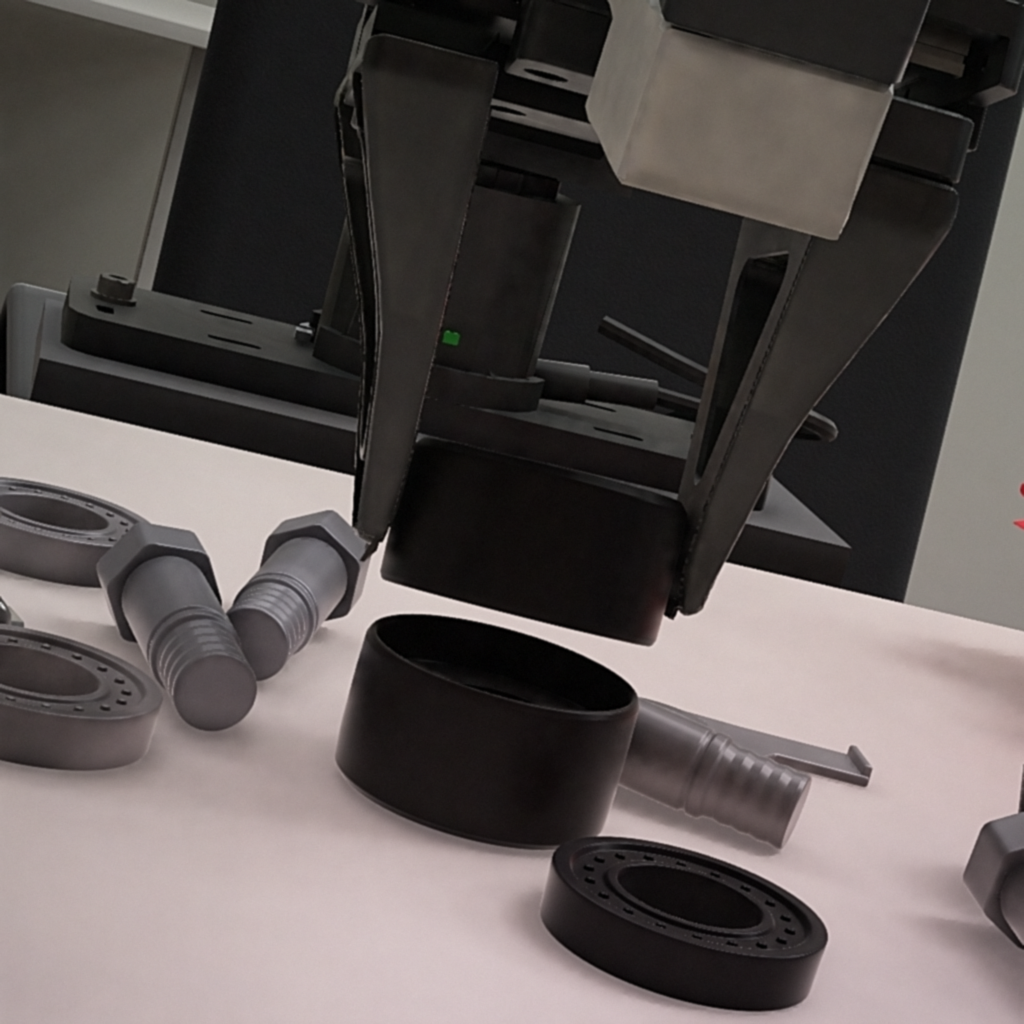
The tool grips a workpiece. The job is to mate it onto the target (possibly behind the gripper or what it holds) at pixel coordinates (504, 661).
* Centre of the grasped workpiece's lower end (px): (516, 613)
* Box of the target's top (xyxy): [370, 612, 639, 713]
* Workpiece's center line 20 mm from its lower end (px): (547, 490)
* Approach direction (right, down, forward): [-0.26, 0.95, 0.19]
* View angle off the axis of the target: 76°
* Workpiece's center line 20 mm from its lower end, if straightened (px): (549, 492)
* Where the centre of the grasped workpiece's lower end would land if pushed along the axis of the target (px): (502, 660)
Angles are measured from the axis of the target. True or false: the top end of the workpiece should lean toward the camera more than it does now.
True
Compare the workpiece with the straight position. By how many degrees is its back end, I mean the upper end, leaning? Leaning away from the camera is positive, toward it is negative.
+12°
